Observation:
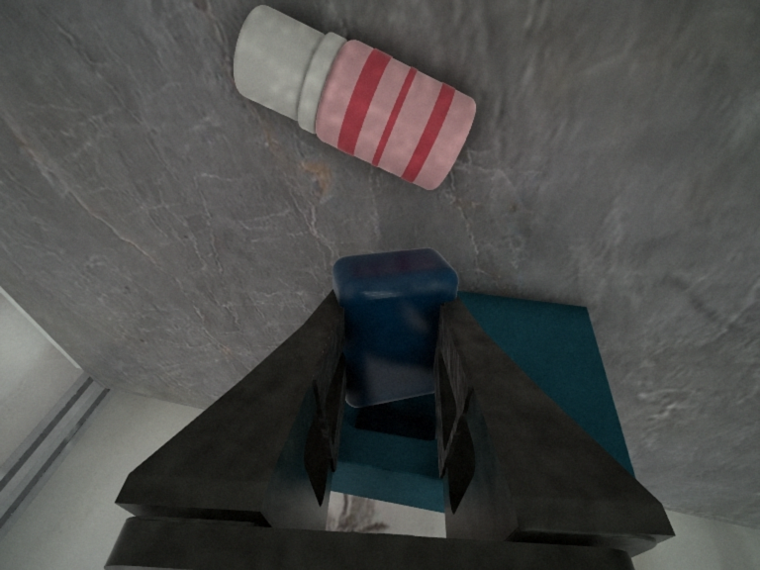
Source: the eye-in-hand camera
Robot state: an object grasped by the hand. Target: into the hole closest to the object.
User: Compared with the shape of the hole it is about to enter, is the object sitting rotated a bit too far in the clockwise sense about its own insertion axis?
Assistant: No
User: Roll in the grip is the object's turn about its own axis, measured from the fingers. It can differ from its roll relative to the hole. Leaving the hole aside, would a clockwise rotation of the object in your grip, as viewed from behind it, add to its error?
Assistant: No
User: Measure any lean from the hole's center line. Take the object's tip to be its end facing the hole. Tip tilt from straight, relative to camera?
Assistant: 14° toward the camera.
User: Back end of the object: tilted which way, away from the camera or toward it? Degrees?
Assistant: Away from the camera, 14°
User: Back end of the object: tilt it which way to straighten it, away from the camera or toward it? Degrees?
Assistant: Toward the camera, 14°
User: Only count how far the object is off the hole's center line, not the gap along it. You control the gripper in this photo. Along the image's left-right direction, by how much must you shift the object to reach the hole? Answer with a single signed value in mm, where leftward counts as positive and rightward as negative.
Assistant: -3 mm
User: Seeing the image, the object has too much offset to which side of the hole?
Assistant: The left
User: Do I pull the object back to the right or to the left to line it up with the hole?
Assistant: right
